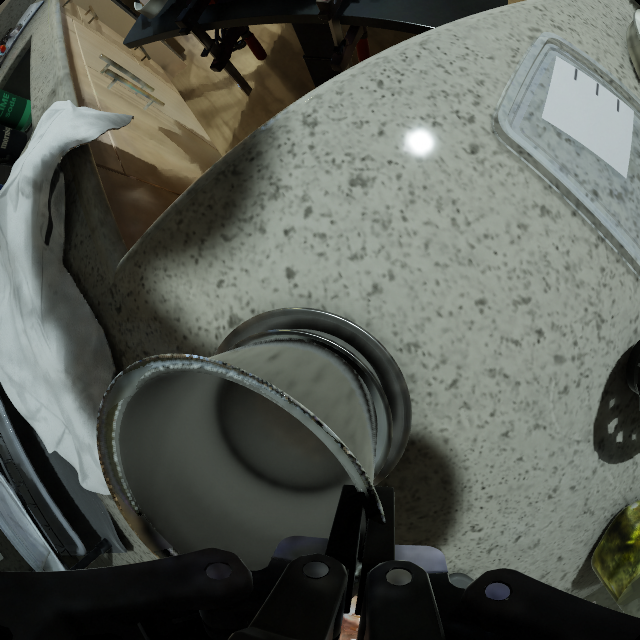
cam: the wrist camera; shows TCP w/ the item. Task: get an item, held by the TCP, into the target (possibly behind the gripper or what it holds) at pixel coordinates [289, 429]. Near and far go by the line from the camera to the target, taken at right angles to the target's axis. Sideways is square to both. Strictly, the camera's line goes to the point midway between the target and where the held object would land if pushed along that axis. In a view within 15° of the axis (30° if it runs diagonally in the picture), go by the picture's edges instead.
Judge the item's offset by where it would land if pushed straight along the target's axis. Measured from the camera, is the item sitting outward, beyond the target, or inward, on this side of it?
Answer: Inward
